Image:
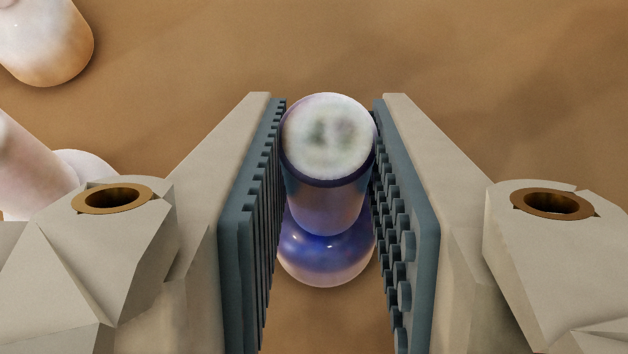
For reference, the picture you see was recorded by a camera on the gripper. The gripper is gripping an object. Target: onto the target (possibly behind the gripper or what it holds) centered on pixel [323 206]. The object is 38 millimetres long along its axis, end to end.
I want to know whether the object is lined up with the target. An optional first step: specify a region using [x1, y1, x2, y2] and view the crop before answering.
[240, 80, 430, 270]
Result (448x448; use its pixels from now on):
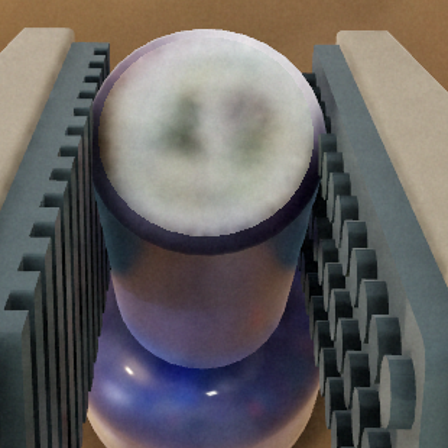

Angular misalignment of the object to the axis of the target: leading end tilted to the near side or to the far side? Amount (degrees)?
far side, 1.3 degrees

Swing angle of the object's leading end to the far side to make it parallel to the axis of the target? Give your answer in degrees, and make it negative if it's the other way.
-1.3

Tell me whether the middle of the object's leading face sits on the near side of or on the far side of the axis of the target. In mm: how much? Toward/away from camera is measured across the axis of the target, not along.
near side, 0.5 mm

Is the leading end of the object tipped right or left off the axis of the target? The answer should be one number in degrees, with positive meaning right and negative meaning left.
-0.3
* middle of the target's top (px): x=198, y=297
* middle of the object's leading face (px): x=201, y=286
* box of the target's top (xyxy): [109, 213, 287, 385]
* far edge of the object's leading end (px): x=201, y=205
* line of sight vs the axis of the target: 16.7 degrees
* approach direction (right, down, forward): [0.02, 0.34, 0.94]
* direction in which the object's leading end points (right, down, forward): [0.01, 0.32, 0.95]
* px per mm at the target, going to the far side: 9.5
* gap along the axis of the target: 5.4 mm
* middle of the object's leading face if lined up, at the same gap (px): x=198, y=281
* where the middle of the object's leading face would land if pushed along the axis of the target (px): x=201, y=302
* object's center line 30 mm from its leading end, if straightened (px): x=202, y=165
